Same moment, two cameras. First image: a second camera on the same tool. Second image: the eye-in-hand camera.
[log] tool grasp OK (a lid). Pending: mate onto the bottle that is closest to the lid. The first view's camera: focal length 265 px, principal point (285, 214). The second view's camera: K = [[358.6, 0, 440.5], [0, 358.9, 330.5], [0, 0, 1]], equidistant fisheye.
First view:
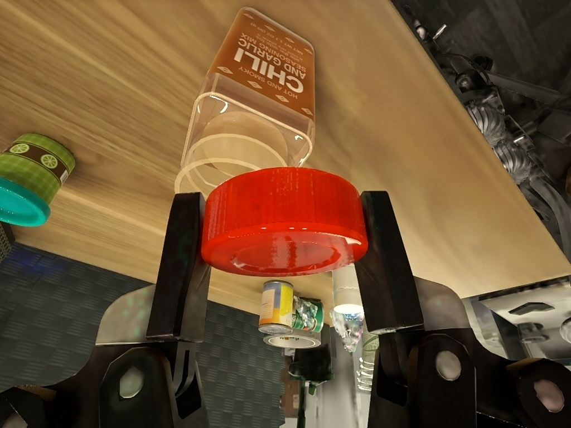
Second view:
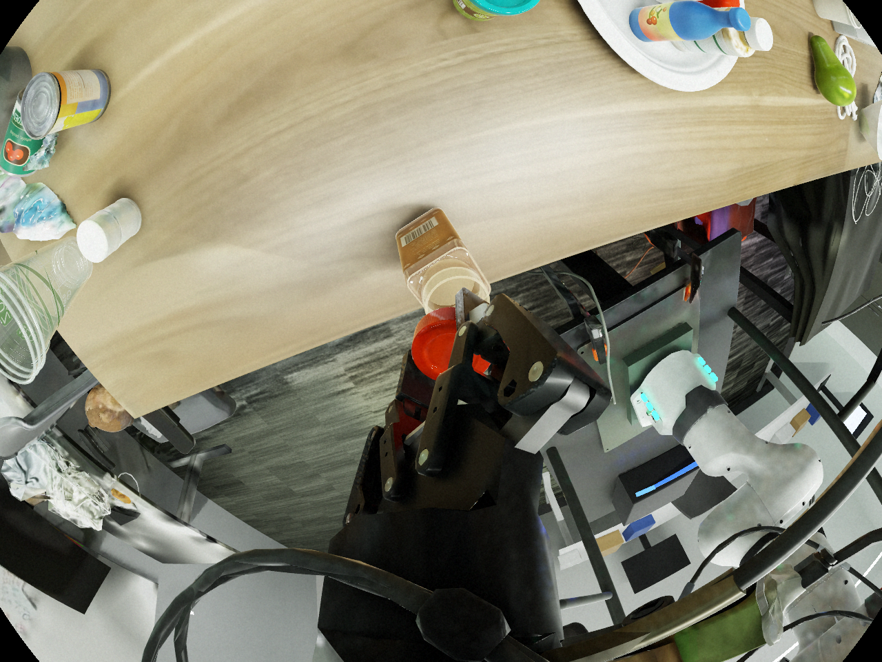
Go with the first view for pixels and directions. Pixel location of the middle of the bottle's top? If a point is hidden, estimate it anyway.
(232, 201)
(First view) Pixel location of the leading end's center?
(283, 211)
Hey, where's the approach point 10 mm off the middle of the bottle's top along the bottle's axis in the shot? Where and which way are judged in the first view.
(226, 227)
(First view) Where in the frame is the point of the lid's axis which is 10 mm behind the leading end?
(285, 243)
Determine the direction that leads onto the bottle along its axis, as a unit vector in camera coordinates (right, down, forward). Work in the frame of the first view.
[0.06, -0.79, 0.61]
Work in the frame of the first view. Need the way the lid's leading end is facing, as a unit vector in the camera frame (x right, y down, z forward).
[-0.05, -0.90, 0.43]
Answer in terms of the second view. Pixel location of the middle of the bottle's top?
(457, 305)
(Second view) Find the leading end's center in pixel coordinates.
(452, 339)
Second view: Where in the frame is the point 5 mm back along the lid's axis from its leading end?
(452, 344)
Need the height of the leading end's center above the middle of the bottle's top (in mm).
7.6
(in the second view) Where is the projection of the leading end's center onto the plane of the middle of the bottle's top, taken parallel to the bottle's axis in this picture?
(450, 331)
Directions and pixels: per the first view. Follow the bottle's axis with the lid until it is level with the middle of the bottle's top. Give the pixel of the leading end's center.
(285, 191)
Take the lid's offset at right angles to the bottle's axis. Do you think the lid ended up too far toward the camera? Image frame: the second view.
No
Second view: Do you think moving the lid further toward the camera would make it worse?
No
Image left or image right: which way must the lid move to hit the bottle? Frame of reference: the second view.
Image right
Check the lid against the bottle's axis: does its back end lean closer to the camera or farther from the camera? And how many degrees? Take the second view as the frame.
6 degrees closer
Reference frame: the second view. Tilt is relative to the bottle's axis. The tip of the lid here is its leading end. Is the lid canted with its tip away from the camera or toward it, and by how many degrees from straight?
Tip away from the camera, 6°
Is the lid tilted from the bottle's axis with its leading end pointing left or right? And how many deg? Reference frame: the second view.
12 degrees right
